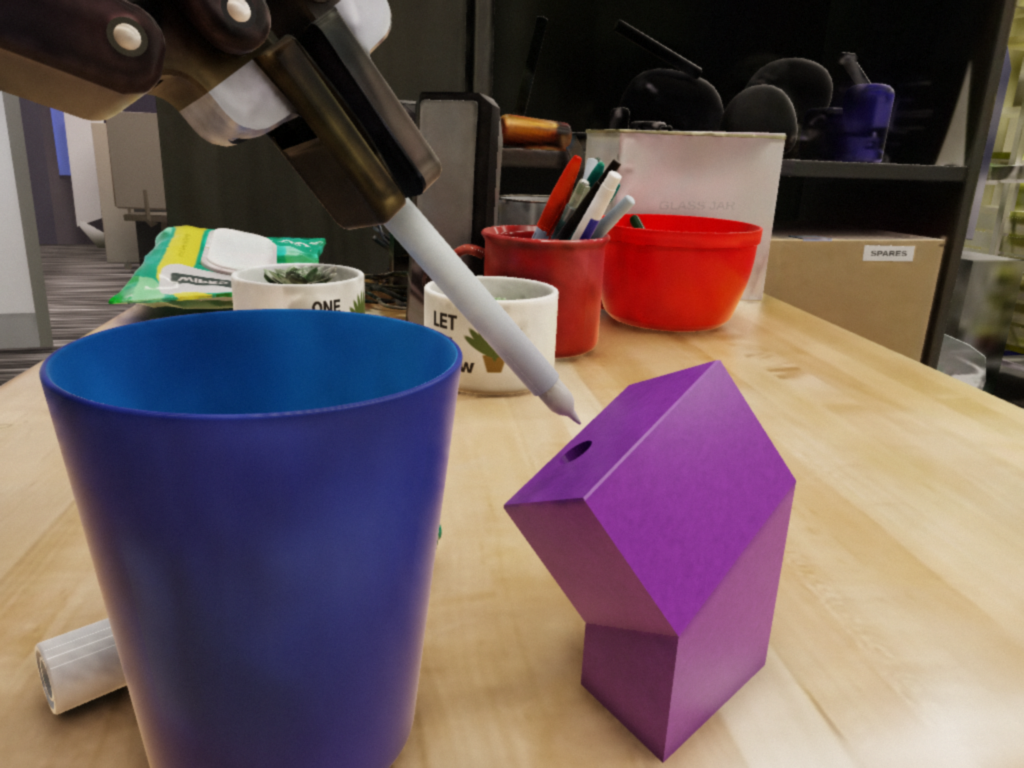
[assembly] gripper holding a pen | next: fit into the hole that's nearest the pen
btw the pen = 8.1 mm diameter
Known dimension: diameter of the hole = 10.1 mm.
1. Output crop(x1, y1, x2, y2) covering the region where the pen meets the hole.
crop(480, 300, 670, 490)
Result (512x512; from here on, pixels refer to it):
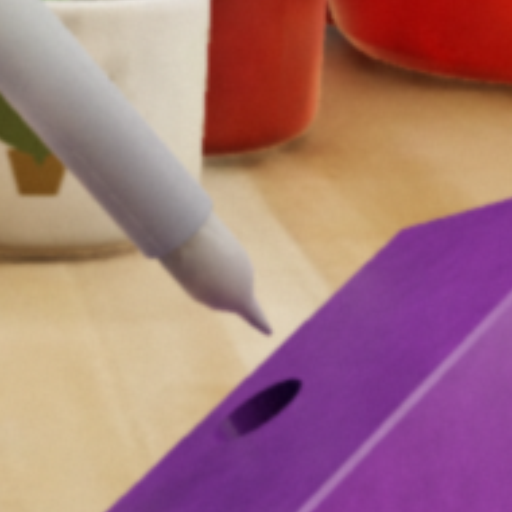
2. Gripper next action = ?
Swing the pen's rear end 6 deg to the right and 10 deg further from the camera, pivoting on its leading end. Move the pen 5 mm to the left and 5 mm further from the camera. Then guide it straight in.
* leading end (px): [269, 333]
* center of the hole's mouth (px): [257, 410]
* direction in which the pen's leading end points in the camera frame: [0.63, 0.71, 0.33]
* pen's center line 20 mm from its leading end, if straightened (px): [150, 157]
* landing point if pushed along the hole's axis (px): [309, 392]
